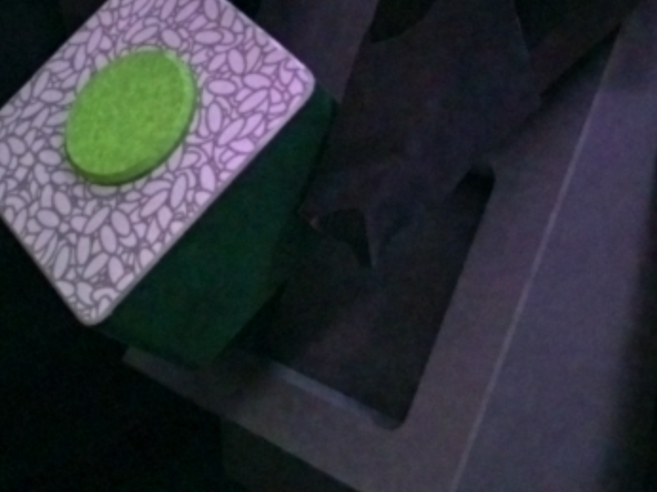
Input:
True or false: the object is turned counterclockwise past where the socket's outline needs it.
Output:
False
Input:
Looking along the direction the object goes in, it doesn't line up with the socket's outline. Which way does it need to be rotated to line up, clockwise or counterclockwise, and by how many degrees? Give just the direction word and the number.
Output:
counterclockwise 18
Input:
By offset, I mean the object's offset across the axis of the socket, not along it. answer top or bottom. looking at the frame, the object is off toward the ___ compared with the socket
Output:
top
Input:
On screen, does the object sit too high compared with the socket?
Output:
Yes
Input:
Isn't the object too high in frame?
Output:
Yes
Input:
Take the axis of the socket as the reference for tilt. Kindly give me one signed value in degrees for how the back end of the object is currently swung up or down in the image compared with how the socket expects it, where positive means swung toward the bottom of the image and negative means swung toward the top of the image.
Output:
-10°
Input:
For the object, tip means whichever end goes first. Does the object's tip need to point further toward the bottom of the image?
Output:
No
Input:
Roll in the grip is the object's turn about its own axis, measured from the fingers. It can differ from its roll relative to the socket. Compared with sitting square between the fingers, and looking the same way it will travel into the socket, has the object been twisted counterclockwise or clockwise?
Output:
clockwise
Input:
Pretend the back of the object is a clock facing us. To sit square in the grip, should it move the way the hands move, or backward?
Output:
It should move backward, 16°.
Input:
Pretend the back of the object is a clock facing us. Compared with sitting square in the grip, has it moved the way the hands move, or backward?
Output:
It has moved the way the hands move, 16°.
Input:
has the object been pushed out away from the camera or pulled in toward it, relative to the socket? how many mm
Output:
pushed out away from the camera, 5 mm
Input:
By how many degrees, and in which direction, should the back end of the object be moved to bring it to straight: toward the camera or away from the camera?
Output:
6°, away from the camera
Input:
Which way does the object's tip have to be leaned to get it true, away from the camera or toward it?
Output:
Toward
